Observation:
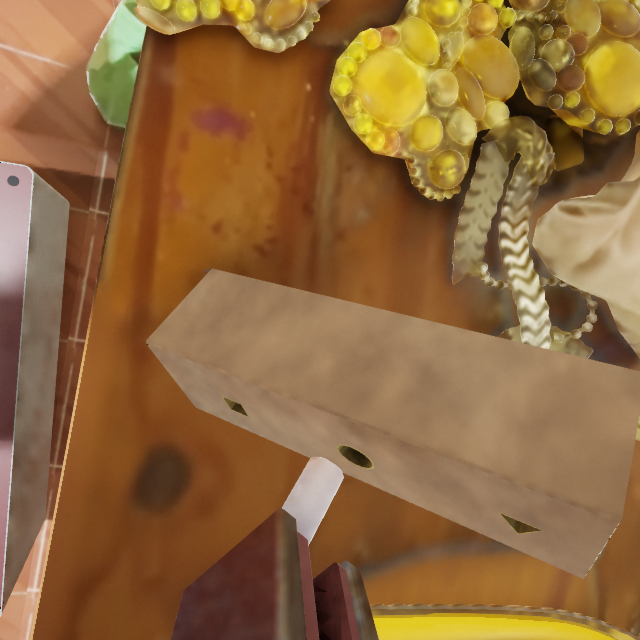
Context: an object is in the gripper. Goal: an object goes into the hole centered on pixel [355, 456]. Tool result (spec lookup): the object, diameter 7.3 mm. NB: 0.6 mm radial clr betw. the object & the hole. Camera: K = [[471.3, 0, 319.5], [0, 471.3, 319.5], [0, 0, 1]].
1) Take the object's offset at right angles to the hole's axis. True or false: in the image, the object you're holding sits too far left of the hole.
True
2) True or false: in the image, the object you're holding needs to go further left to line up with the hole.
False
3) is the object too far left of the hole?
yes
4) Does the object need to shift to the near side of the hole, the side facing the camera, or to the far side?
far
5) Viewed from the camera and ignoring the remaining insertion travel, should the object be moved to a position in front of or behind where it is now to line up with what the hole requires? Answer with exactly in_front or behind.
behind
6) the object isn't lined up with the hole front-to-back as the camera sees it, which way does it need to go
back, away from the camera
